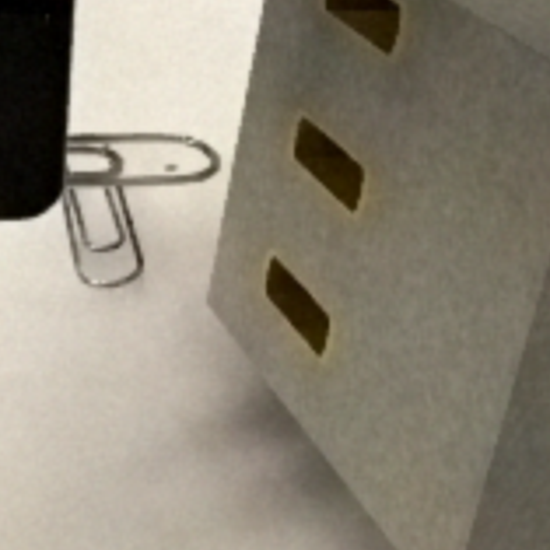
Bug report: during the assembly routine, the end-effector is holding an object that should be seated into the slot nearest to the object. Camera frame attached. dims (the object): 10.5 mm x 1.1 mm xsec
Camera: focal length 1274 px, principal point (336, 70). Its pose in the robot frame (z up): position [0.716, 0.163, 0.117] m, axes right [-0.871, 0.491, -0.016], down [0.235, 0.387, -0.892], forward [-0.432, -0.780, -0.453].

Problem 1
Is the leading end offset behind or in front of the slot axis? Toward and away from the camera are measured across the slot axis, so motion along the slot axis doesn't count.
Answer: in front
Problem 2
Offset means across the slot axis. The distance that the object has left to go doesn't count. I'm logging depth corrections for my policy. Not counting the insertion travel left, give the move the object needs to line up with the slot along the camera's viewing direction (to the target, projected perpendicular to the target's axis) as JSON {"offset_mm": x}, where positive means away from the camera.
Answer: {"offset_mm": 5}
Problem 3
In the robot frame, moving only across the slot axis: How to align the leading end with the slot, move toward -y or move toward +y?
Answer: -y
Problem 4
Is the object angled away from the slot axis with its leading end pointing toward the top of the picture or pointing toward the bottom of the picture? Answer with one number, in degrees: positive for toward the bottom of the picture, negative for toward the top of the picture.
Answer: 2
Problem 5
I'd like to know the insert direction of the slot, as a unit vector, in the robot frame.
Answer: [-0.97, 0.00, -0.24]
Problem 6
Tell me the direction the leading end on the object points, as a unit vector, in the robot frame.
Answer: [-0.97, 0.19, -0.18]
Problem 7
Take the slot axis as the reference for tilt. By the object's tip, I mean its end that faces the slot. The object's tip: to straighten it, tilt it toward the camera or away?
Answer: Away, by 12°.
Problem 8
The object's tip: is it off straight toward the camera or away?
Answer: Toward, by 12°.
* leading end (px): (219, 157)
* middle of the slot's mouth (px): (327, 162)
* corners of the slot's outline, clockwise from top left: (301, 112), (366, 169), (355, 216), (291, 155)
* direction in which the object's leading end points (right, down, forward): [0.94, 0.00, 0.35]
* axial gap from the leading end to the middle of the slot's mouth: 16 mm
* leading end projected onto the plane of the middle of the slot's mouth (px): (347, 150)
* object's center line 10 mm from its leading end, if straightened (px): (131, 161)
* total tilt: 12 degrees
